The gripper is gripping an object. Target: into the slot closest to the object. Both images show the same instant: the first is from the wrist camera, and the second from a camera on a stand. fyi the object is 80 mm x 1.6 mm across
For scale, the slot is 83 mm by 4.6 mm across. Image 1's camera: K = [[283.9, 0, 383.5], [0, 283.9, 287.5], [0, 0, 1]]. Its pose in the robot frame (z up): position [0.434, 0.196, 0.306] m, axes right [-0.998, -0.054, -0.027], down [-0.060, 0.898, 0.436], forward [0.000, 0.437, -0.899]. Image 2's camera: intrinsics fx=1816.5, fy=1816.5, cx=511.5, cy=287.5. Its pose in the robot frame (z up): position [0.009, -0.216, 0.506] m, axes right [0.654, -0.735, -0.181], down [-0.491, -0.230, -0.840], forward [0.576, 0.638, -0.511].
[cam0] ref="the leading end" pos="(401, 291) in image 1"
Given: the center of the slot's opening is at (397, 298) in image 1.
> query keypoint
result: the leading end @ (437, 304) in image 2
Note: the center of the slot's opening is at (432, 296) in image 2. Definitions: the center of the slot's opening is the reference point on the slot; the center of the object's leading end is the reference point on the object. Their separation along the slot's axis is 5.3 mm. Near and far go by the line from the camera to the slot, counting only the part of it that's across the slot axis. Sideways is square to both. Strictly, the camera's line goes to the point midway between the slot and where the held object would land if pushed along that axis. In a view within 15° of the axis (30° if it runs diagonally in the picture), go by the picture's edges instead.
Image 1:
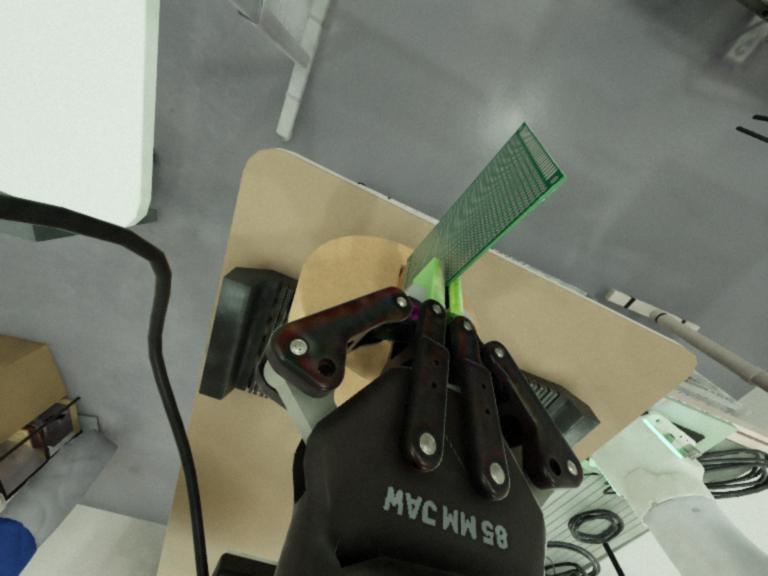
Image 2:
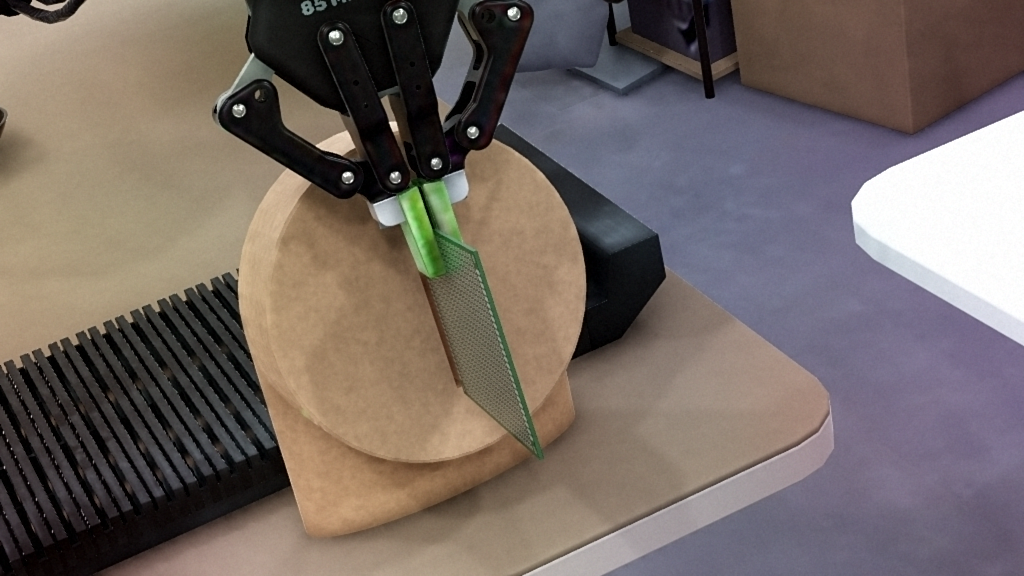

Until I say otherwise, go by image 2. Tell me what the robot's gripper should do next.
Tilt the object's tail end 4 degrees toward the top of the picture and 7 degrees away from the viewer, pivoting on its leading end. Shift the object 2.4 mm toward the top of the picture and 1.4 mm toward the viewer. Then guide it straight in.
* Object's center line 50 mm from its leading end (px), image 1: (444, 245)
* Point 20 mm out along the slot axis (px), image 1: (409, 280)
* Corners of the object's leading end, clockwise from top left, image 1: (407, 258), (409, 259), (394, 334), (392, 333)
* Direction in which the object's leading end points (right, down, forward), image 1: [-0.49, 0.57, 0.65]
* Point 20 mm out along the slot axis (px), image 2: (448, 302)
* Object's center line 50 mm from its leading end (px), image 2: (464, 324)
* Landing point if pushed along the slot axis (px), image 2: (432, 303)
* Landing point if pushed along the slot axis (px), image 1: (398, 296)
